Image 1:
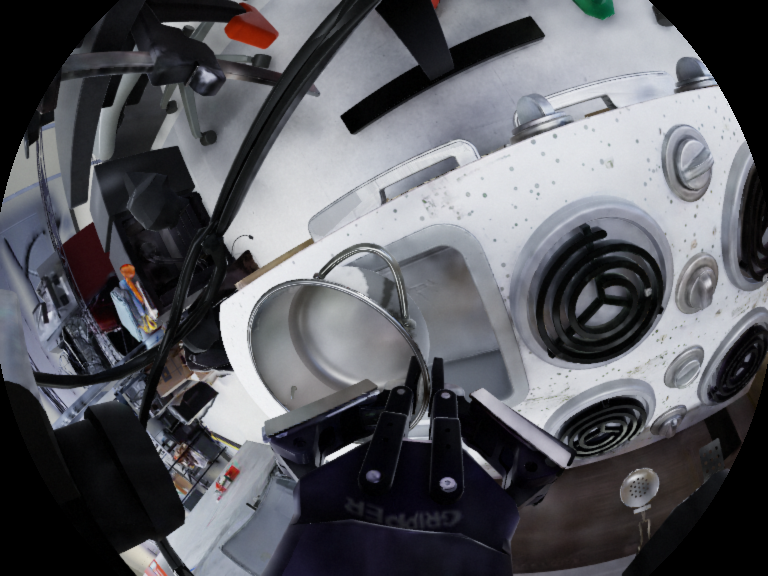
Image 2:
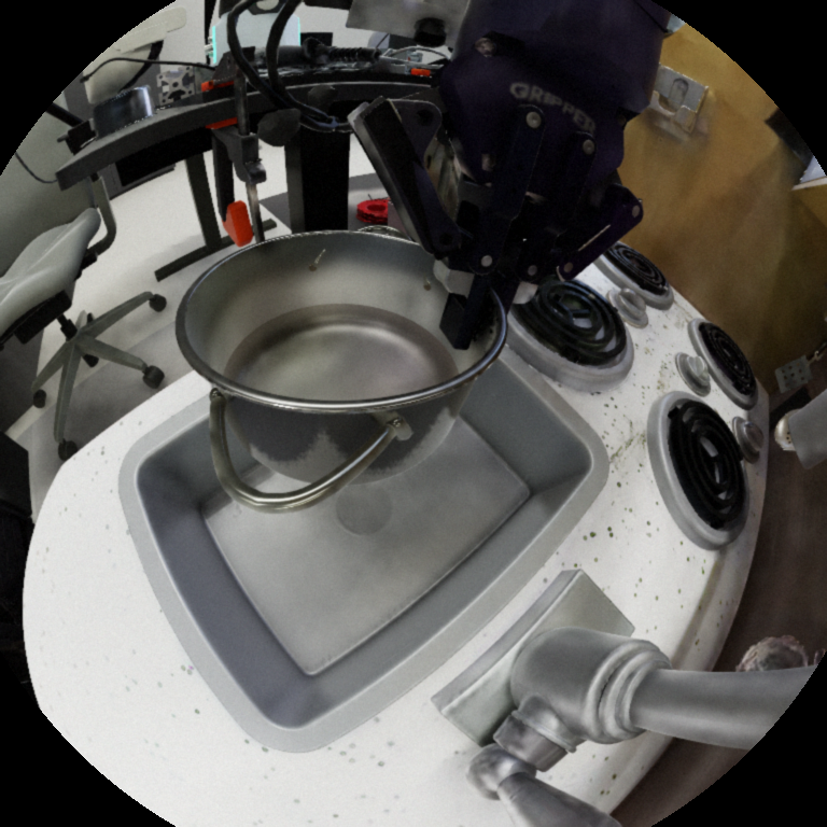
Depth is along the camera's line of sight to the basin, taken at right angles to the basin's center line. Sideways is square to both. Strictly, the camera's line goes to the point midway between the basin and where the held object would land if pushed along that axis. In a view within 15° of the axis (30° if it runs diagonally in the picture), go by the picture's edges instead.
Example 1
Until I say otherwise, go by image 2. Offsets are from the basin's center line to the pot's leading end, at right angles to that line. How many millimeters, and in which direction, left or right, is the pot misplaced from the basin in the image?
9.0 mm, left
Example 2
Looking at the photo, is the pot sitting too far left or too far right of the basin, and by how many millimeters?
Too far left, 9.0 mm
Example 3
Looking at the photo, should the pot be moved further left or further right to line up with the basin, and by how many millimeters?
Further right, 9.0 mm
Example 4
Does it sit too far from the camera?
Yes.
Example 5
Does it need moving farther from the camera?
No.
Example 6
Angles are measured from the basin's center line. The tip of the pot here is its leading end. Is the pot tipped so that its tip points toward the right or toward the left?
Its tip points toward the left.
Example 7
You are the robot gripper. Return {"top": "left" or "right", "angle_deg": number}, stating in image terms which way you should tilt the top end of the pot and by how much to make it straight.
{"top": "left", "angle_deg": 3}
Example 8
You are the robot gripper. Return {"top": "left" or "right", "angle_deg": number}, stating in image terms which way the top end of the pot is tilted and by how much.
{"top": "right", "angle_deg": 3}
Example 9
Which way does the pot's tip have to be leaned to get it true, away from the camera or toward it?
Away
